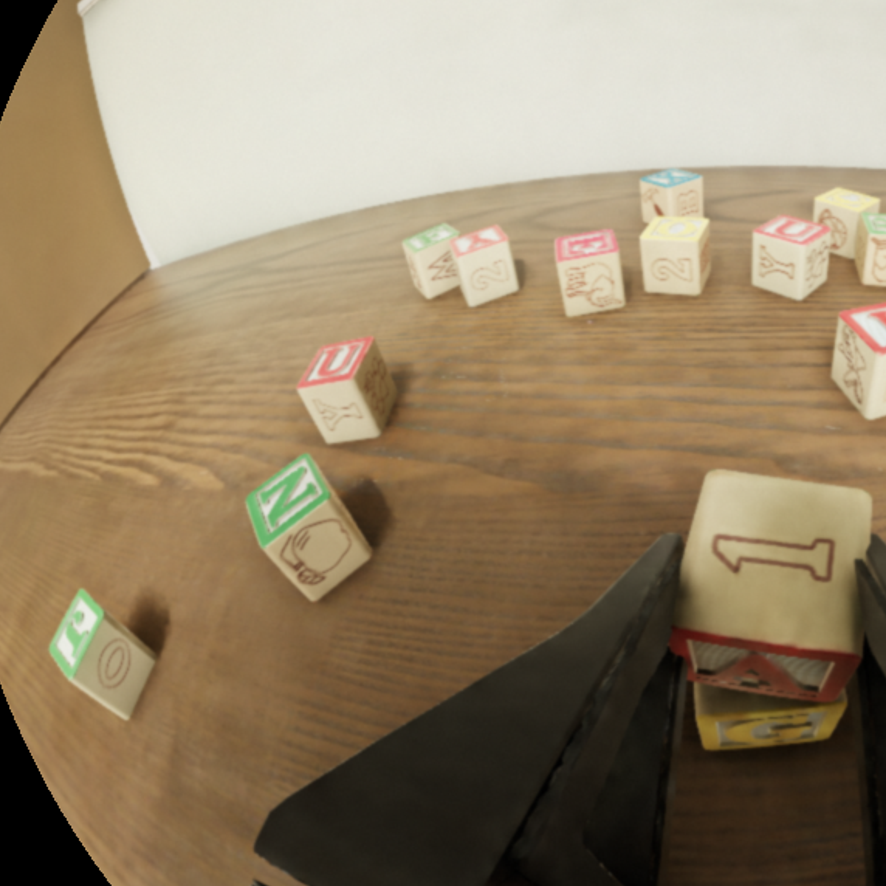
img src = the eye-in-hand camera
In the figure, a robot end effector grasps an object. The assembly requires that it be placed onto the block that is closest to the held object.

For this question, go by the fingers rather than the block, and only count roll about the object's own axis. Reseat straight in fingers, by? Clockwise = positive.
-9°

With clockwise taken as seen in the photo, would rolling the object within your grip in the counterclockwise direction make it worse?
No

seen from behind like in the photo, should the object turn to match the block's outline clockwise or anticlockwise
anticlockwise

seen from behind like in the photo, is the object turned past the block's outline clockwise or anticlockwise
clockwise

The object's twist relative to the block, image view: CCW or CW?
CW

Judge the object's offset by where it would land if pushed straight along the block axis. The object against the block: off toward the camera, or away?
away

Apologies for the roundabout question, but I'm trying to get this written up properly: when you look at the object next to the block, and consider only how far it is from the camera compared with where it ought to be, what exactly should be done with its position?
Move it closer to the camera

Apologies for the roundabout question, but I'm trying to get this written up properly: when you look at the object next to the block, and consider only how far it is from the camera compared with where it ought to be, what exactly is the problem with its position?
It's too far from the camera

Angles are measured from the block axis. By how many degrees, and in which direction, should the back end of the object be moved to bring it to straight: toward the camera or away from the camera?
5°, away from the camera
